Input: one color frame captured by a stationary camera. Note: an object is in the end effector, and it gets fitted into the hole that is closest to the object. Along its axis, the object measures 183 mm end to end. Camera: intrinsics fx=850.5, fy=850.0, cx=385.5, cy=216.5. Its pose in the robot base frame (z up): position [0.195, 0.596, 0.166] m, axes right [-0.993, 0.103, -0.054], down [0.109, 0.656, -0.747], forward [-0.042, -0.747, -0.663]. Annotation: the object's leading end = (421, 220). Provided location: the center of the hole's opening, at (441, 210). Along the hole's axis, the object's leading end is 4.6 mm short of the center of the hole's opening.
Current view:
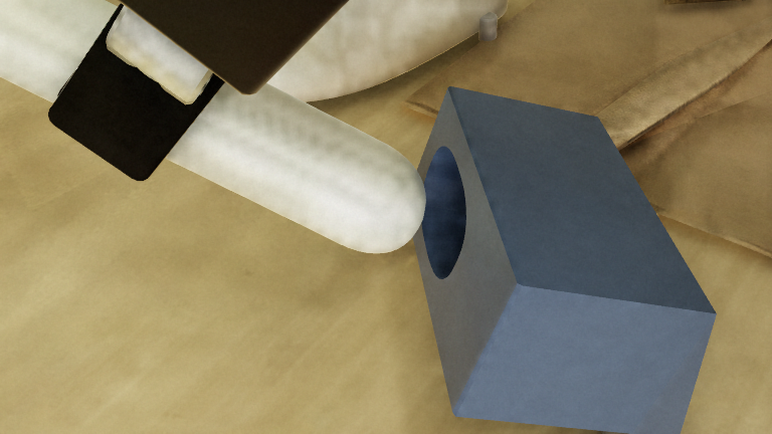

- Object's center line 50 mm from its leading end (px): (204, 114)
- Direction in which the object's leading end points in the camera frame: [0.89, 0.43, 0.16]
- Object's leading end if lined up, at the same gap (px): (422, 207)
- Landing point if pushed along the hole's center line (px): (441, 224)
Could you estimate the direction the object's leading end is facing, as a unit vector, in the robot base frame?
[-0.84, 0.26, -0.48]
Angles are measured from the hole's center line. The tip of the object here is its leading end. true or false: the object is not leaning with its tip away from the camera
true
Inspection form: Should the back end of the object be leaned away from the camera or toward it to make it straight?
The back end should be leaned 6° toward the camera.
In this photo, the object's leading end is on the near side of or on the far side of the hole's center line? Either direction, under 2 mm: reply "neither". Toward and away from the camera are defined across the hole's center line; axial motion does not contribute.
neither
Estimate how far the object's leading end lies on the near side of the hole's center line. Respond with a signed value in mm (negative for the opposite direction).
1.0
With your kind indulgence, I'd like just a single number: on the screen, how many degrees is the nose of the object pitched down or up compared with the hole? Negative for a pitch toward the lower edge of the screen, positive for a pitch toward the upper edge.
-17°
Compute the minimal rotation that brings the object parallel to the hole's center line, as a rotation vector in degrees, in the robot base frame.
[-5, 9, 14]
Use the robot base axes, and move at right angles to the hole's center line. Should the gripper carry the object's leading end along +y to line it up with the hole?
No
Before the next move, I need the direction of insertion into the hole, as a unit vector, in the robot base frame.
[-0.94, 0.00, -0.34]
